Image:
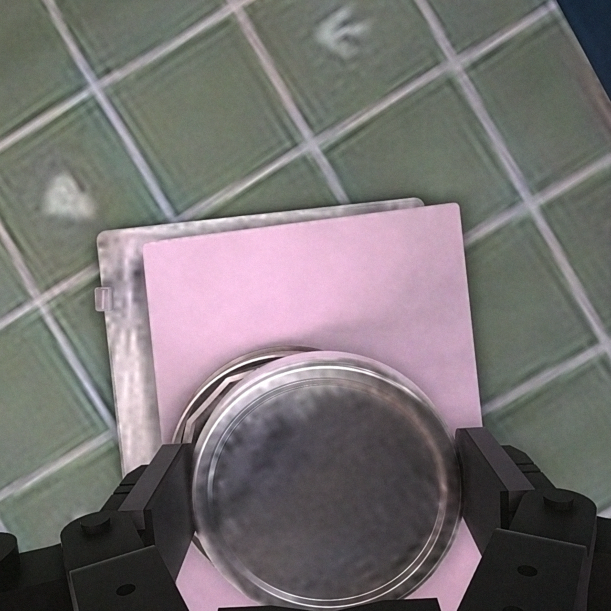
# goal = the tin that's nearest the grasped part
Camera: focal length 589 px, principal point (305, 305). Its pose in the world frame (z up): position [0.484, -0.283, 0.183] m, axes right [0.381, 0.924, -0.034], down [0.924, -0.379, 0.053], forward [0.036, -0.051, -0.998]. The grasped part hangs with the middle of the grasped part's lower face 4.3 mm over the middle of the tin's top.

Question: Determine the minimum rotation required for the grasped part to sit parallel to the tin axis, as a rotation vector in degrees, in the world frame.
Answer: [-1, -4, 0]
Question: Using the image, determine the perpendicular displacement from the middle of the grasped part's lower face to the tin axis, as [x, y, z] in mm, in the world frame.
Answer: [-3.3, -9.2, 0.0]
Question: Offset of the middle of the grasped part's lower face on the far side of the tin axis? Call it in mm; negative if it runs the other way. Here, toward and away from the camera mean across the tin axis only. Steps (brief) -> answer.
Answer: Leading end at (325, 479), tin at (288, 475)
Gap along the axis ≈ 4.3 mm
Pushed straight on, it lands at (325, 474)
Its miss has a component of 5.1 px to the near side
Scale that way ≈ 3.76 px/mm
Offset = 5.1 / 3.76 = 1.4 mm
Answer: -1.4
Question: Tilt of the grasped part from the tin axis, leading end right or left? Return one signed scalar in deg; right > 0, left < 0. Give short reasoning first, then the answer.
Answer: Leading end at (325, 479)
10 mm back along its center line: (326, 497)
If it were straight, that would be at (325, 494)
The difference has a component of 0.7 px right
At about 4.23 px/mm, that's 0.7 / 4.23 = 0.2 mm
Its back end leans asin(0.2 / 10) = 1° that way, so its leading end points left
Answer: -1
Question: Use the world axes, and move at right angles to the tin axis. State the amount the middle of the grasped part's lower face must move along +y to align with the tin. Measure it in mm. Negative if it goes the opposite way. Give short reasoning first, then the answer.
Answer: Move right ≈ -9.6 mm, along [0.46, 0.89, 0.00]
Move to the far side ≈ 1.3 mm, along [0.89, -0.46, 0.00]
y: -9.6 × 0.89 + 1.3 × -0.46 = -9.1 mm
Answer: -9.1
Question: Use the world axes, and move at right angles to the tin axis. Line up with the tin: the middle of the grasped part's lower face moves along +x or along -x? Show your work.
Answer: Move right ≈ -9.6 mm, along [0.46, 0.89, 0.00]
Move to the far side ≈ 1.3 mm, along [0.89, -0.46, 0.00]
x: -9.6 × 0.46 + 1.3 × 0.89 = -3.3 mm
Answer: -x
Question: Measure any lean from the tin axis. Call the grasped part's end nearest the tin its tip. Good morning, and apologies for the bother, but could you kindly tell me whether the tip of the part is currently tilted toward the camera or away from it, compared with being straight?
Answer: Toward
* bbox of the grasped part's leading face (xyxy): [194, 350, 457, 601]
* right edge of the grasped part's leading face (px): (457, 492)
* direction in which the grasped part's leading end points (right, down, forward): [0.02, -0.13, 0.99]
